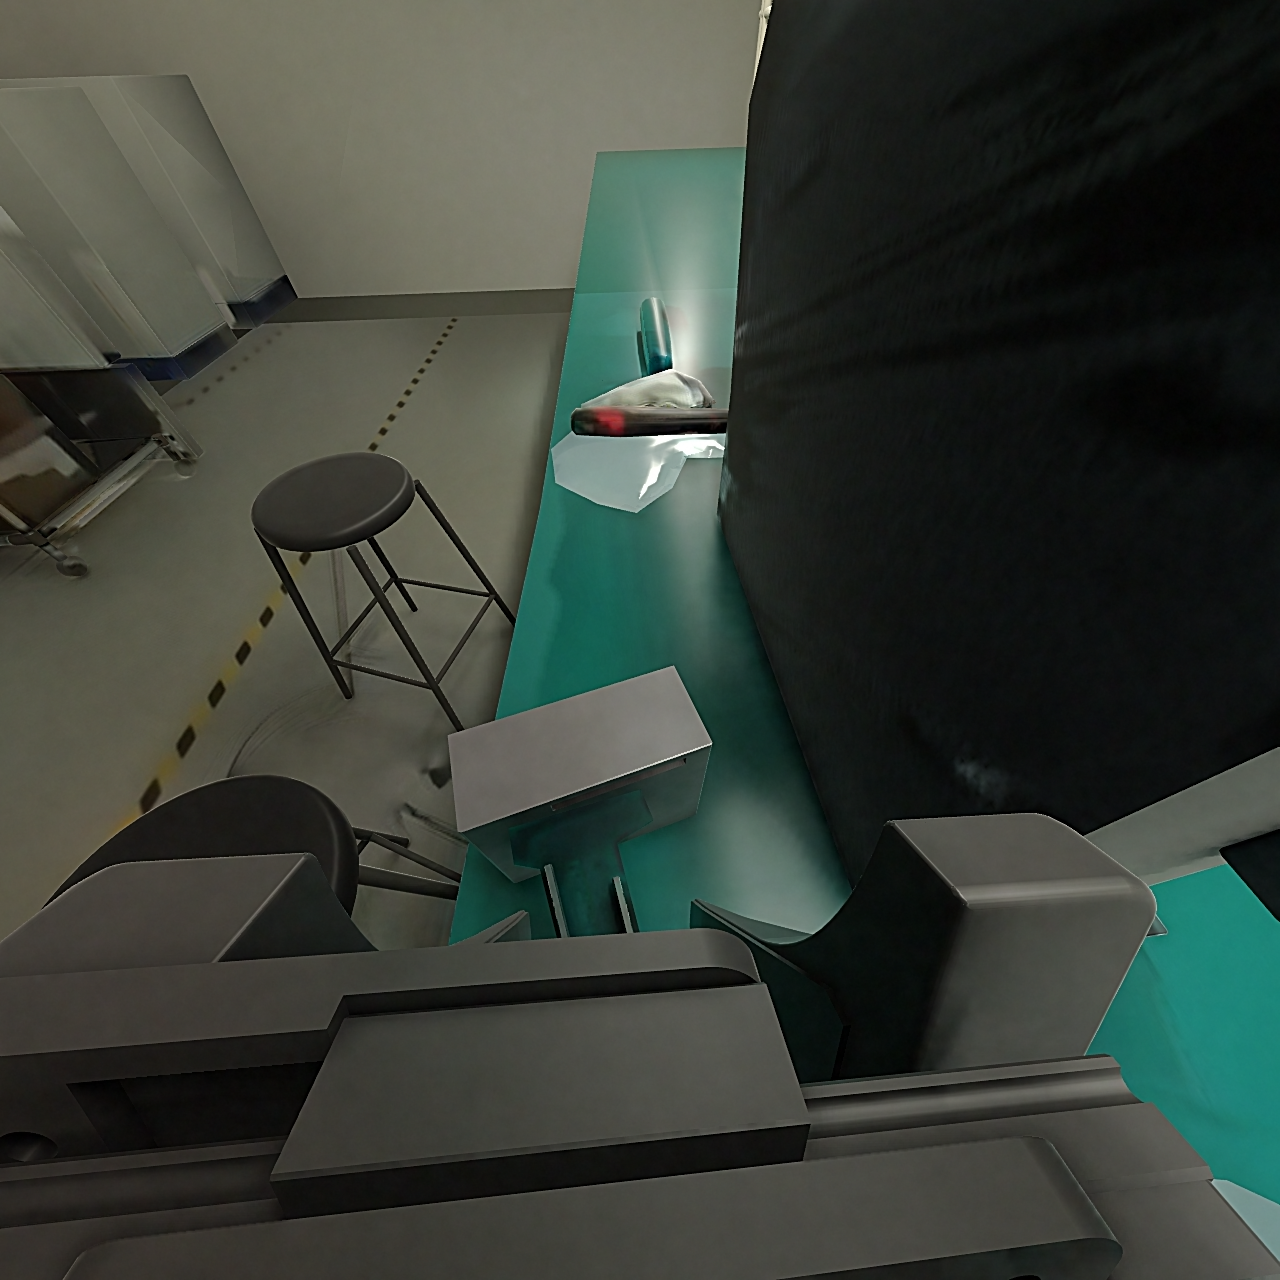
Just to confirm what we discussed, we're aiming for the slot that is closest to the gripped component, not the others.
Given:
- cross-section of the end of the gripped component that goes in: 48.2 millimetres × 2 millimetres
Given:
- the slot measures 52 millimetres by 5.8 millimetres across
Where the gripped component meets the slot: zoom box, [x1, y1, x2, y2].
[350, 620, 750, 1020]
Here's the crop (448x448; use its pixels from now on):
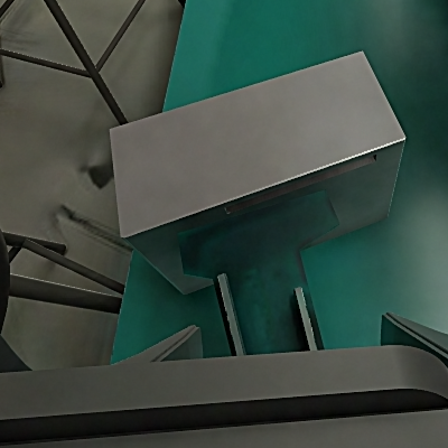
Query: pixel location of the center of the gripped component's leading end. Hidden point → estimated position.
(253, 209)
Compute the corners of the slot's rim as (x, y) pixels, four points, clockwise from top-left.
(224, 208), (376, 154), (375, 161), (227, 214)
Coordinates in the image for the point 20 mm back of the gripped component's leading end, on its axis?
(270, 276)
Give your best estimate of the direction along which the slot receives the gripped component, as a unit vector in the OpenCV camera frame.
[-0.34, -0.73, 0.59]
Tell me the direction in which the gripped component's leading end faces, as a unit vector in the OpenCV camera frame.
[-0.32, -0.79, 0.52]
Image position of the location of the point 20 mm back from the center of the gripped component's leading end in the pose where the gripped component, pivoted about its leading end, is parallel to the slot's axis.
(270, 274)
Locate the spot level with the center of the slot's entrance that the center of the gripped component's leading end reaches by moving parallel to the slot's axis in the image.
(250, 199)
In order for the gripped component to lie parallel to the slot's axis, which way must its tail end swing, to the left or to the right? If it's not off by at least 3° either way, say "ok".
ok
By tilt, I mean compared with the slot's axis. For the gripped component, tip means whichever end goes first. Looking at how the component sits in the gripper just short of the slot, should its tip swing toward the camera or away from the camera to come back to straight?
Its tip should swing 5° away from the camera.
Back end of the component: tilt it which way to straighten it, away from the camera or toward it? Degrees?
Toward the camera, 5°
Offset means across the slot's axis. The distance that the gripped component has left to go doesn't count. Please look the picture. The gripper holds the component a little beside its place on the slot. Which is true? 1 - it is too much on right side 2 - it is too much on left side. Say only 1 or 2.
2
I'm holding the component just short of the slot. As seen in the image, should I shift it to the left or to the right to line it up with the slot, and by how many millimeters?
To the right, 17.5 mm
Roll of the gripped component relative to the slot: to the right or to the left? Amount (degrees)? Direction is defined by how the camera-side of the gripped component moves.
Right, 3°
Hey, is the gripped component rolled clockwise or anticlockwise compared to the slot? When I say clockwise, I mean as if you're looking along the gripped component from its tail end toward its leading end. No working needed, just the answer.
Clockwise
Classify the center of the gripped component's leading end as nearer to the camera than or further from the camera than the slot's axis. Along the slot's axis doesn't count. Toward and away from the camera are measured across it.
Nearer
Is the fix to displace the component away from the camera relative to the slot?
Yes
